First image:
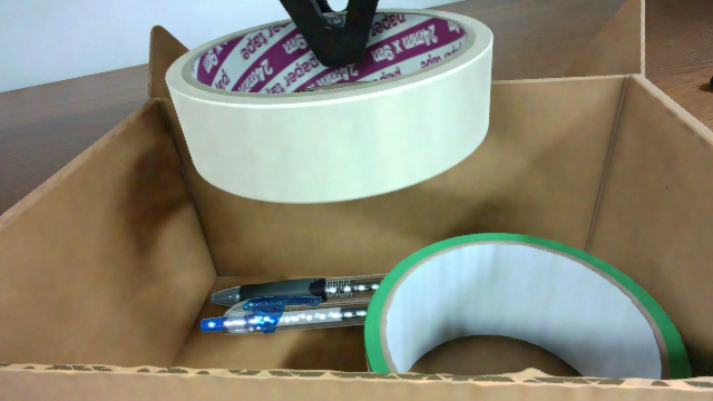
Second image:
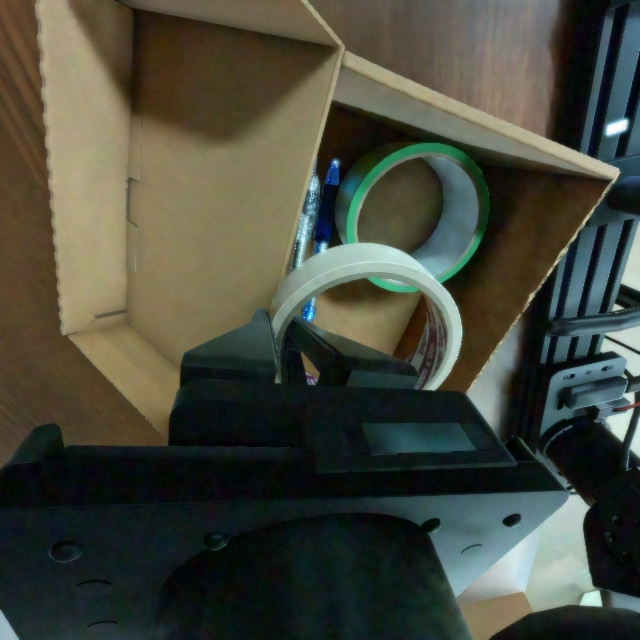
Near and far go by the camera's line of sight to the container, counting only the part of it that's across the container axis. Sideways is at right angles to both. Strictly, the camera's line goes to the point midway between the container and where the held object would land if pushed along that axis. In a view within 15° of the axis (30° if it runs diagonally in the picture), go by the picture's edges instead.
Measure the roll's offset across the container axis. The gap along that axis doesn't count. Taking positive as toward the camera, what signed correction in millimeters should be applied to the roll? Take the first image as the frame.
+24 mm
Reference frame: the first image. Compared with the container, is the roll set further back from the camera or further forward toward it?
Further back
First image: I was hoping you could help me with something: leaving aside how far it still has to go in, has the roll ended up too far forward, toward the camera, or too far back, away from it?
back
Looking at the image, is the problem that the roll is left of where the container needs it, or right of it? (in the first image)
It's left of it.
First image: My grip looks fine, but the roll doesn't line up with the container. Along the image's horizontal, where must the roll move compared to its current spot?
To the right of it.
